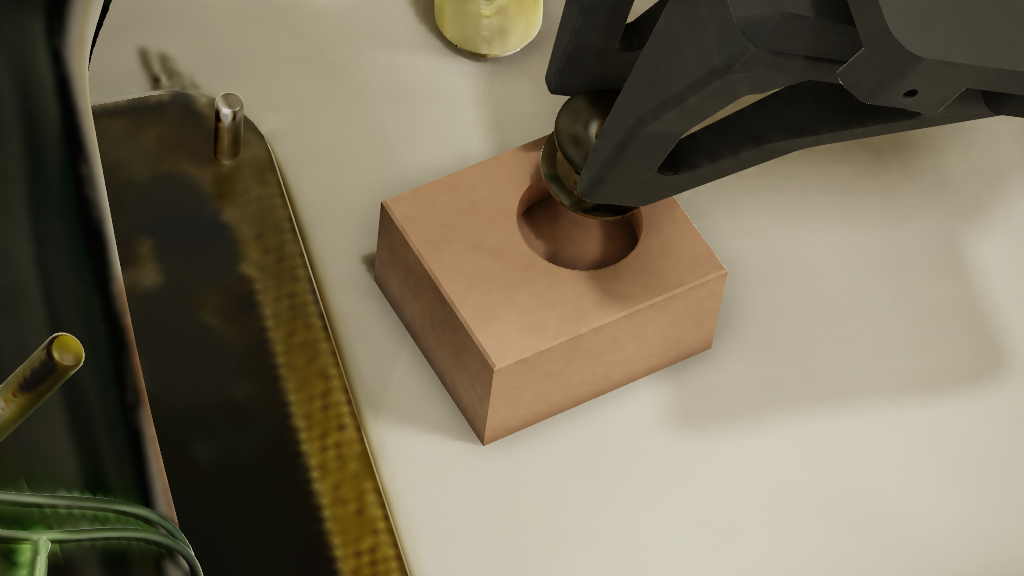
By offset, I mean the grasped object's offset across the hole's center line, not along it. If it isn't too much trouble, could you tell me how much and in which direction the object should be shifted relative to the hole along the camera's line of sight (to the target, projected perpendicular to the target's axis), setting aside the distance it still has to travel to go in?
4 mm toward the camera
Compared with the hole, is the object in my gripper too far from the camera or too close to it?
It's too far from the camera.
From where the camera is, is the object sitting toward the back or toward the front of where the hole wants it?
back
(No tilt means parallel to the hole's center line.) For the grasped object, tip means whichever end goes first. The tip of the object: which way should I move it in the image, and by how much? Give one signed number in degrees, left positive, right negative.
-9°
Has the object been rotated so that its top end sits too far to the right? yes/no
yes
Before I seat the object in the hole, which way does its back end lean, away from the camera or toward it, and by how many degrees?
Toward the camera, by 5 degrees.
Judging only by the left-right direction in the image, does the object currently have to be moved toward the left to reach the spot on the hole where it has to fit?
Yes
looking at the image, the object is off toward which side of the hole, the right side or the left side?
the right side
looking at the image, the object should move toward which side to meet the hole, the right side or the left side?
the left side
